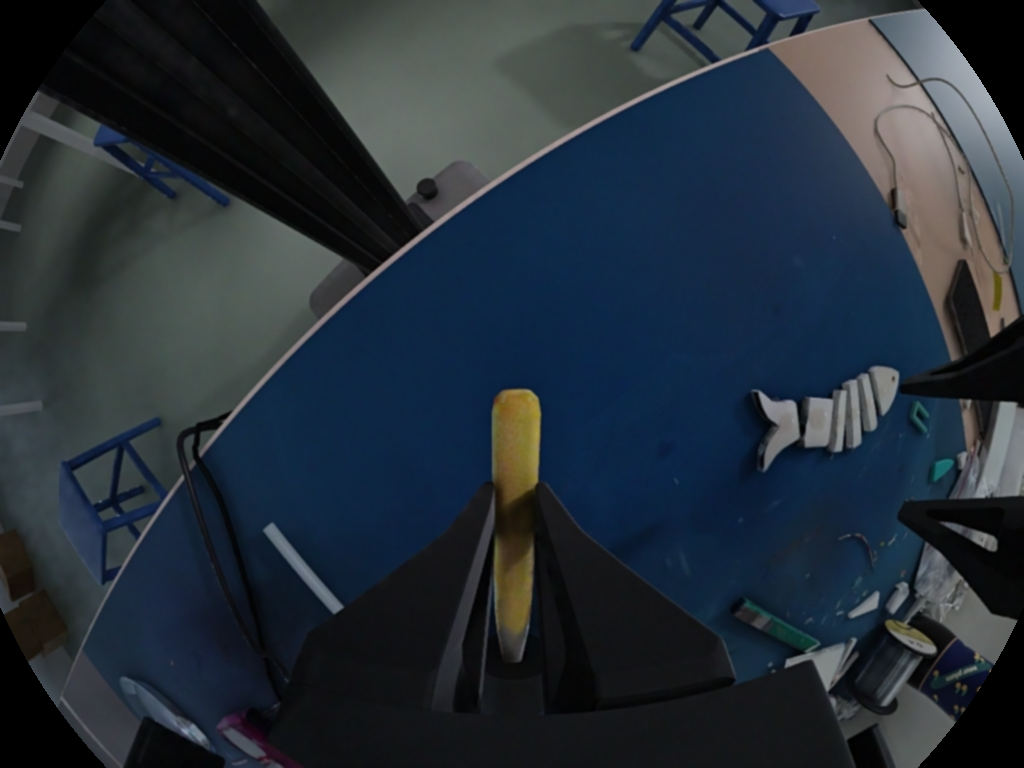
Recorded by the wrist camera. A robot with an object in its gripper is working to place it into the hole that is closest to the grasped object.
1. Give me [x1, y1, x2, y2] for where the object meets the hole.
[460, 580, 580, 700]
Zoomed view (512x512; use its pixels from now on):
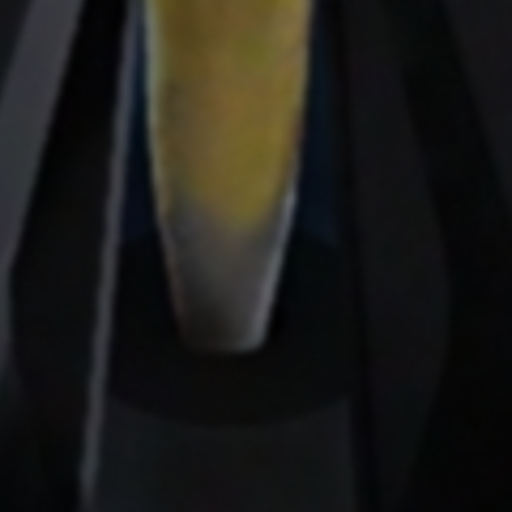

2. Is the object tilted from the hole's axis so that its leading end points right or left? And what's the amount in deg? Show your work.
Leading end at (221, 336)
30 mm back along its center line: (224, 157)
If it were straight, that would be at (224, 111)
The difference has a component of 0.8 px right
At about 11.3 px/mm, that's 0.8 / 11.3 = 0.1 mm
Its tail end leans asin(0.1 / 30) = 0° that way
So: 0 deg

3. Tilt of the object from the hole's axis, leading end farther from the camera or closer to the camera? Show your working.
If it were straight, the object would be seen about 46° from end-on
It's seen about 33° from end-on
Its tail end leans 46 - 33 = 13° closer to the camera, so its leading end points farther from the camera
So: Farther

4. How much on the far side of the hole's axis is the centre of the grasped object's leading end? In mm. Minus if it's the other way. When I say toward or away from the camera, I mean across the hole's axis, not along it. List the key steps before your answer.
Leading end at (221, 336), hole at (228, 317)
Gap along the axis ≈ 1.6 mm
Pushed straight in, it lands at (221, 347)
Its miss has a component of 29.7 px closer to the camera
Scale that way ≈ 6.41 px/mm
Offset = 29.7 / 6.41 = 4.6 mm
So: -4.6

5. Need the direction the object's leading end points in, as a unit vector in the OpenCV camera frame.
[-0.01, 0.96, 0.27]

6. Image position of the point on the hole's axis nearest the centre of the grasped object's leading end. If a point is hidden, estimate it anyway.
(228, 307)
